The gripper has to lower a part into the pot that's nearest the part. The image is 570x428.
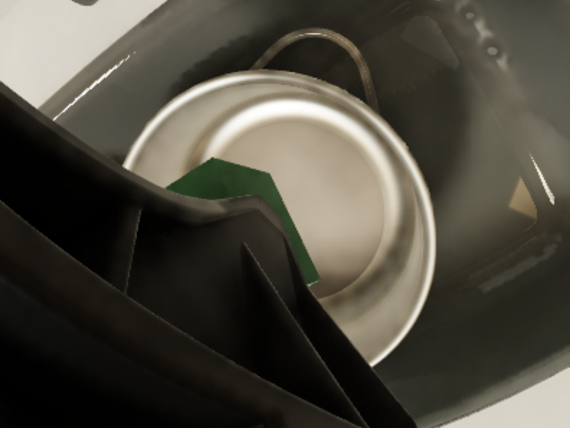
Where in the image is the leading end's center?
x=261, y=243

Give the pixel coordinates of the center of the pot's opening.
x=258, y=247

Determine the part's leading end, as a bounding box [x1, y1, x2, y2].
[207, 172, 321, 311]

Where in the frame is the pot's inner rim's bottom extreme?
x=258, y=386

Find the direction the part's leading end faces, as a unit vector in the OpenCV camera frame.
[0.43, 0.17, 0.89]

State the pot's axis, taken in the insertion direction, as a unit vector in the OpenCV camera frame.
[0.30, -0.06, 0.95]

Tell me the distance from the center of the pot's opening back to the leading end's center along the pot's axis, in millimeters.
9.0 mm

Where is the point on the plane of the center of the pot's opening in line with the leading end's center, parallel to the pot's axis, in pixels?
x=268, y=236

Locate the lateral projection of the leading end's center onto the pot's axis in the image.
x=250, y=255

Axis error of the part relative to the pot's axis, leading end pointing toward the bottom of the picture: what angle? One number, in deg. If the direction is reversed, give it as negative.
13

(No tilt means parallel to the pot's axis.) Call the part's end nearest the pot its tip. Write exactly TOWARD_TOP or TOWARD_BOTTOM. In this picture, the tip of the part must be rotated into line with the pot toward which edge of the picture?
TOWARD_TOP

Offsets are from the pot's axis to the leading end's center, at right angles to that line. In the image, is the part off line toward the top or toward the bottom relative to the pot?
Toward the top

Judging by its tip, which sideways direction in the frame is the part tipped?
Right

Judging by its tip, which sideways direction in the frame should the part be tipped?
Left
